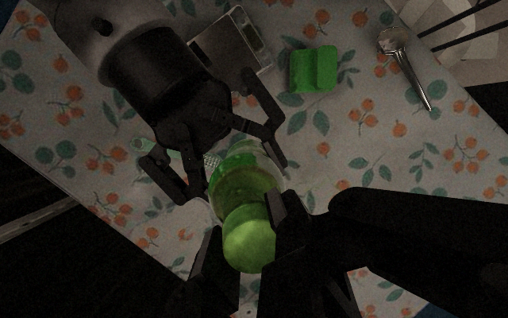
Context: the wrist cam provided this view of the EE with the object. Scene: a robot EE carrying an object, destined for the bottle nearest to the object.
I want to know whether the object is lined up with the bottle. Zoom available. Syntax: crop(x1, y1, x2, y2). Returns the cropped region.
crop(190, 160, 320, 290)
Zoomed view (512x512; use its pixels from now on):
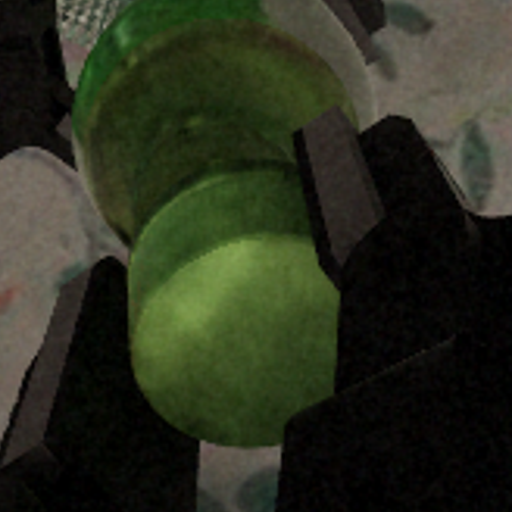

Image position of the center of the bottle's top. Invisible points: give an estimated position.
x=215, y=241

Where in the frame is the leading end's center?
x=246, y=261

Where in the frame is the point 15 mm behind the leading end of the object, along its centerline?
x=261, y=339

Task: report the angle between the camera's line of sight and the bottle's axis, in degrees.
24°

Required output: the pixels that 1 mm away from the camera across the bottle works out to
6.4

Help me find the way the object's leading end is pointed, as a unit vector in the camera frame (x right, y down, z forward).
[-0.12, -0.34, 0.93]

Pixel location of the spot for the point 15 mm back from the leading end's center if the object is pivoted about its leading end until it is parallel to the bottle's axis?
x=246, y=319

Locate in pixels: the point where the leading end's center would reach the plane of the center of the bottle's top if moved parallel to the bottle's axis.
x=247, y=206

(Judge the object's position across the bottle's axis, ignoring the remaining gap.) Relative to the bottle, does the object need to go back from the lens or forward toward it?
Back from the lens, 6 mm.

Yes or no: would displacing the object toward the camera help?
No

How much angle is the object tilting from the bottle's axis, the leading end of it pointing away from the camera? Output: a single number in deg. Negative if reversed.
-10

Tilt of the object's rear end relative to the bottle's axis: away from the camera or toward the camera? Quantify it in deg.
Away, 10°

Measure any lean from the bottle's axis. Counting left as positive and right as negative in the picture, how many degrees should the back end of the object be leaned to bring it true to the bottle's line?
7°

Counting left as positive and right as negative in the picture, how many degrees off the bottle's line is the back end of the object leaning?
-7°
